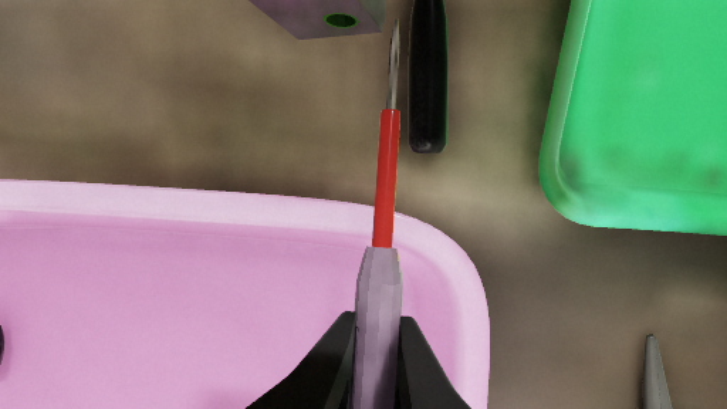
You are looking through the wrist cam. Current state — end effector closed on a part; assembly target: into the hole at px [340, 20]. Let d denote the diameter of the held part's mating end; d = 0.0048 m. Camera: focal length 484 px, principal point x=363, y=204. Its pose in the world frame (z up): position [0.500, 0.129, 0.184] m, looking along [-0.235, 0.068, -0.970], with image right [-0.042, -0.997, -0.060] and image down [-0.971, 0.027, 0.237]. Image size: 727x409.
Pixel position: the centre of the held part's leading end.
x=396, y=20
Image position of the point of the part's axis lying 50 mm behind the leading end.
x=382, y=229
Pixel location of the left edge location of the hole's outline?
x=325, y=19
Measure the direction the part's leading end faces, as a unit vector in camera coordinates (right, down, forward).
[0.07, -1.00, 0.05]
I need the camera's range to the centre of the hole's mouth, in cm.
12.6 cm
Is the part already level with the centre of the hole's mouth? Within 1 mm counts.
yes
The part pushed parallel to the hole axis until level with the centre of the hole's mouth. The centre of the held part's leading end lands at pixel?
x=396, y=19
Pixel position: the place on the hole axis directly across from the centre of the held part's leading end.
x=340, y=20
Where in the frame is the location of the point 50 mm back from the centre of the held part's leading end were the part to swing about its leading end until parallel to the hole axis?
x=384, y=230
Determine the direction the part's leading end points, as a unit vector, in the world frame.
[0.95, -0.09, -0.29]
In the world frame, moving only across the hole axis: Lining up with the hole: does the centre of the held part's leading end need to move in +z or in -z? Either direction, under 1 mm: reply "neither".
-z
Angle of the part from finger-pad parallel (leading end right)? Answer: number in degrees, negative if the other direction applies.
-0.6
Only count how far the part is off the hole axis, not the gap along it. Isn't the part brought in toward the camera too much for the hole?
Yes
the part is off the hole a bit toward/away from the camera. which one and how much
toward, 3 mm
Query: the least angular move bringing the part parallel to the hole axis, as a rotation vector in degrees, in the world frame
[0, -1, 0]
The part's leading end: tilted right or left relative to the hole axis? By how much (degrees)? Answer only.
right, 0.5°
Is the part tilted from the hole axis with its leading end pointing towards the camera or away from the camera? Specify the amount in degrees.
away, 0.7°
